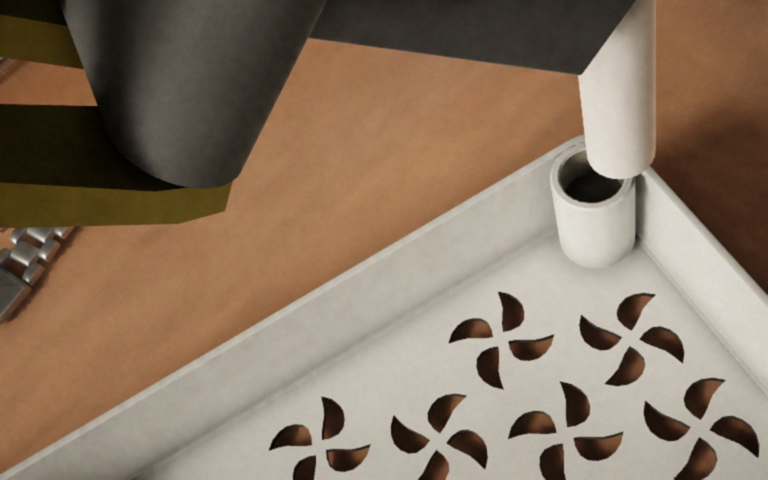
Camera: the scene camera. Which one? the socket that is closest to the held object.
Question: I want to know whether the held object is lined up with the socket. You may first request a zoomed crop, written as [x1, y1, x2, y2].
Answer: [430, 0, 680, 250]
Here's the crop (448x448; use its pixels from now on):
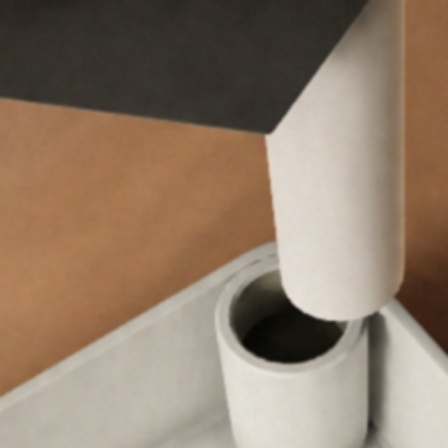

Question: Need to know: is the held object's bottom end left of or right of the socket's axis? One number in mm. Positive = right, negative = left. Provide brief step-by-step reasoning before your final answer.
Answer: Bottom at [341, 273], socket at [290, 312]
Gap along the axis ≈ 8.8 mm
Pushed straight in, it lands at [343, 319]
Its miss has a component of 52.5 px right
Scale that way ≈ 9.57 px/mm
Offset = 52.5 / 9.57 = 5.5 mm
=> 5.5

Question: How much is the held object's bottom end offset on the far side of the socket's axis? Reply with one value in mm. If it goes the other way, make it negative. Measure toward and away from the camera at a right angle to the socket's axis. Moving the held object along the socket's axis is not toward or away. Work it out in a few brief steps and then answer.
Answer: Bottom at [341, 273], socket at [290, 312]
Gap along the axis ≈ 8.8 mm
Pushed straight in, it lands at [343, 319]
Its miss has a component of 10.6 px closer to the camera
Scale that way ≈ 7.8 px/mm
Offset = 10.6 / 7.8 = 1.4 mm
=> -1.4

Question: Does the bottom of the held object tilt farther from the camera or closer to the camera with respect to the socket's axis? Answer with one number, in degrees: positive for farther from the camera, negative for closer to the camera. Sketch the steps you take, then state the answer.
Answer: If it were straight, the held object would be seen about 34° from end-on
It's seen about 35° from end-on
Its top leans 35 - 34 = 1° farther from the camera, so its bottom points closer to the camera
=> -1

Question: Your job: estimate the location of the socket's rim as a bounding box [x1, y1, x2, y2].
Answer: [232, 265, 349, 361]

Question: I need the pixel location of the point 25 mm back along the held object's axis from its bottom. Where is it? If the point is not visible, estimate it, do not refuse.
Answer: [333, 112]

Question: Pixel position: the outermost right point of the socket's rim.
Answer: [349, 308]

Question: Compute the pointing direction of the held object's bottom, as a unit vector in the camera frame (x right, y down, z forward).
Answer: [0.25, 0.49, 0.83]

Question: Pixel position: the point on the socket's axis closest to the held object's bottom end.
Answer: [286, 266]

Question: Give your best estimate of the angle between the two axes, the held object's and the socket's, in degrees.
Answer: 1°
